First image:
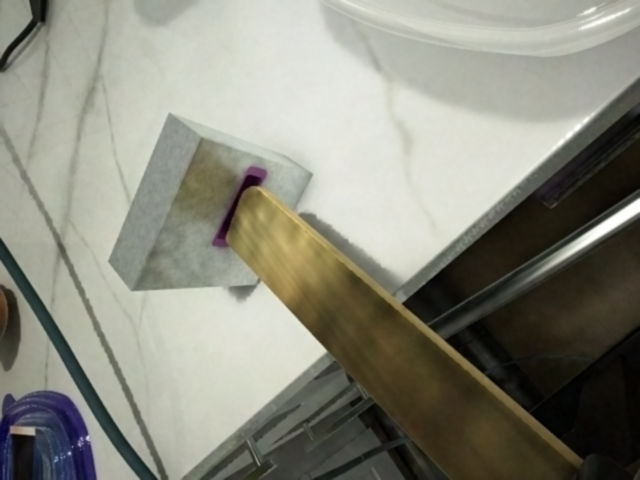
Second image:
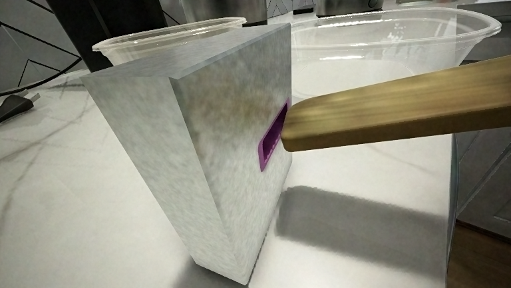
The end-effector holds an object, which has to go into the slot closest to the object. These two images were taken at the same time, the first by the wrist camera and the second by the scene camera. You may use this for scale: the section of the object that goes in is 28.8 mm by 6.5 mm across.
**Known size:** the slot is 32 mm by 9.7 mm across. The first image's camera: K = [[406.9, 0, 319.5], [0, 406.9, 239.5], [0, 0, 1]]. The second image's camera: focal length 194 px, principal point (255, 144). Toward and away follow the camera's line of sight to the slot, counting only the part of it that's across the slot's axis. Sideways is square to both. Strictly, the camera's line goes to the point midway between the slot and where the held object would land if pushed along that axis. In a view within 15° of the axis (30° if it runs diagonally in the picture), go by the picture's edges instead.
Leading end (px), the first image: (240, 209)
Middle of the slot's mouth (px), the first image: (239, 208)
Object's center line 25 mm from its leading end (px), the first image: (267, 236)
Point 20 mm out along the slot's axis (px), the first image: (268, 232)
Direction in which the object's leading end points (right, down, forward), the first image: [-0.55, -0.47, 0.69]
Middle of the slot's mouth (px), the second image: (277, 129)
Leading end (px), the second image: (285, 124)
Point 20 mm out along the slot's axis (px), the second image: (330, 135)
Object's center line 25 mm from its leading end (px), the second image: (357, 112)
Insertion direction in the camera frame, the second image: [-0.92, -0.13, 0.37]
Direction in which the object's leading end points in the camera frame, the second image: [-0.87, 0.10, 0.48]
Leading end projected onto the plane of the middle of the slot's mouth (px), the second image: (277, 123)
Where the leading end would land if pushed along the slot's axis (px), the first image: (236, 206)
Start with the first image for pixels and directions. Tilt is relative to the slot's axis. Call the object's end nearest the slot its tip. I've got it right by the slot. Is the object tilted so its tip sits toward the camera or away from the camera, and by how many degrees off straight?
Tip away from the camera, 15°
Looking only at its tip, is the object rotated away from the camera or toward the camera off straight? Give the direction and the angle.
Away from the camera, 15°
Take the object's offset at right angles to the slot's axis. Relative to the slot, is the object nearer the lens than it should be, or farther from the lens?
Nearer
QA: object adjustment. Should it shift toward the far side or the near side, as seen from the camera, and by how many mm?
Far side, 2.4 mm
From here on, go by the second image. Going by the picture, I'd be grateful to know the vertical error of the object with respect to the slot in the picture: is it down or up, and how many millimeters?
Up, 2.4 mm
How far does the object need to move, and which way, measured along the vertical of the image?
2.4 mm toward the bottom
